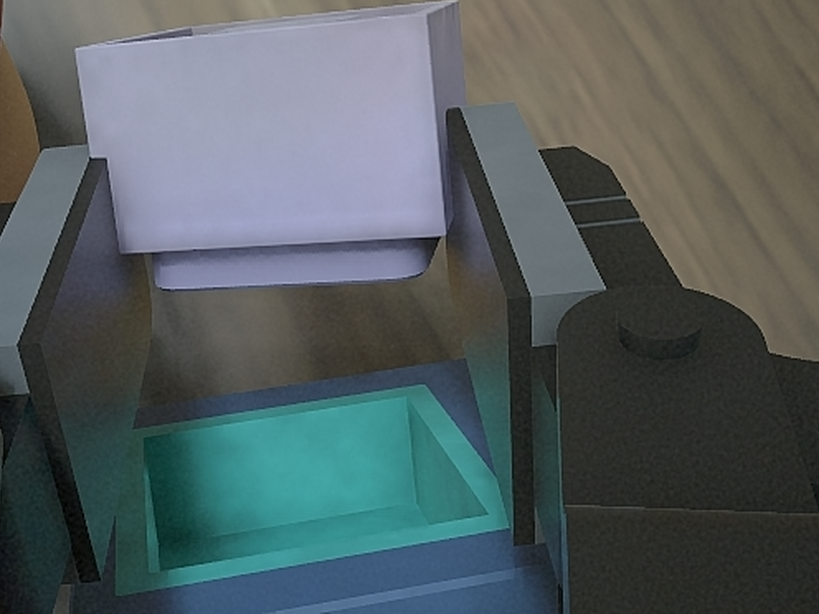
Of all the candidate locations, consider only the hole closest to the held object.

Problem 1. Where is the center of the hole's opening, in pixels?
(296,471)
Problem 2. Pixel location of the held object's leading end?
(311,252)
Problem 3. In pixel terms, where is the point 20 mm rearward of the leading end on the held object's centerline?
(290,59)
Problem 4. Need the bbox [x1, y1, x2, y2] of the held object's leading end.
[146, 217, 450, 294]
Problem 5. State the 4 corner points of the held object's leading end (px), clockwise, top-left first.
(146,294), (223,230), (450,217), (424,281)
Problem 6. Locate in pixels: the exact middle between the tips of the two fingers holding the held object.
(289,243)
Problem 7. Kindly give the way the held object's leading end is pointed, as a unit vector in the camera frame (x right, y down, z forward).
[0.11, 0.97, 0.20]
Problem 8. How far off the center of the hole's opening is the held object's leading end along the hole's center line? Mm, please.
24.0 mm
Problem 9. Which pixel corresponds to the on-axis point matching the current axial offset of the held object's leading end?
(272,257)
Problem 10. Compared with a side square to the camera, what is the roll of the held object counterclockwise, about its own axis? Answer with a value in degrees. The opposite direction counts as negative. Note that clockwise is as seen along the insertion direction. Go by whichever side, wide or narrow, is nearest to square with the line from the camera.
-13
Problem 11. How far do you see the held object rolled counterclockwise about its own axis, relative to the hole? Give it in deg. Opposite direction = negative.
-21
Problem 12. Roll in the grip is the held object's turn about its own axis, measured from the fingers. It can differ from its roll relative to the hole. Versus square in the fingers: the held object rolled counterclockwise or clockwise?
Clockwise
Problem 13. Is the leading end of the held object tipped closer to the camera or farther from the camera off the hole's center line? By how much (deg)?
Closer, 1 degree
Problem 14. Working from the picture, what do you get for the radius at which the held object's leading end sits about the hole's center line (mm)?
4.0 mm
